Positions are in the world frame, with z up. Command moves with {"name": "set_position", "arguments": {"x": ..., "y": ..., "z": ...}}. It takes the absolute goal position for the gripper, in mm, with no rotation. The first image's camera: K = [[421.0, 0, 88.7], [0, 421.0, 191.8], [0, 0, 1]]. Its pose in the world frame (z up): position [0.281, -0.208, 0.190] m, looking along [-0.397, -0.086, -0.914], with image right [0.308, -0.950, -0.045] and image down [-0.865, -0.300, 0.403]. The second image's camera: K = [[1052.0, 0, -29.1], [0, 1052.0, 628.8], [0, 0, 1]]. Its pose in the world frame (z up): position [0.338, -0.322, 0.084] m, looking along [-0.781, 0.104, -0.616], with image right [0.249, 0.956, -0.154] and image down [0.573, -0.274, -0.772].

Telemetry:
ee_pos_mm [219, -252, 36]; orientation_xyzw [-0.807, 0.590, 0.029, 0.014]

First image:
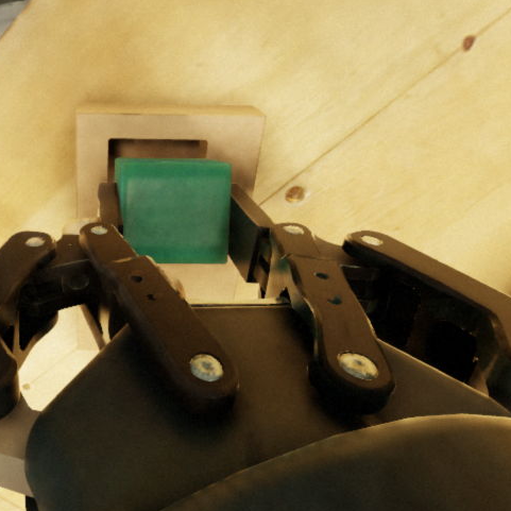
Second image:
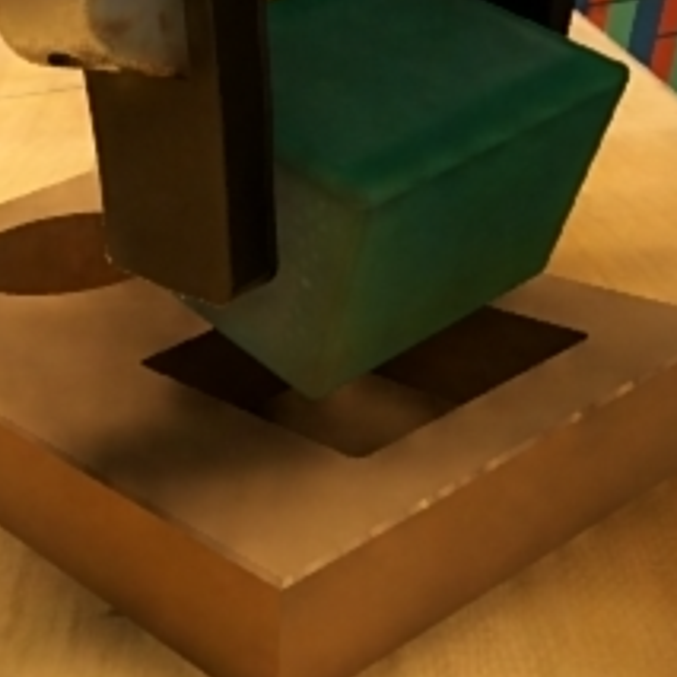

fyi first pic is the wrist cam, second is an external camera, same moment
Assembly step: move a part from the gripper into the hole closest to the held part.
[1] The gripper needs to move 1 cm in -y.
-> {"name": "set_position", "arguments": {"x": 219, "y": -262, "z": 36}}
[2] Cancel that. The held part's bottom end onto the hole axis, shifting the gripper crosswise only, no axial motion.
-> {"name": "set_position", "arguments": {"x": 223, "y": -249, "z": 36}}
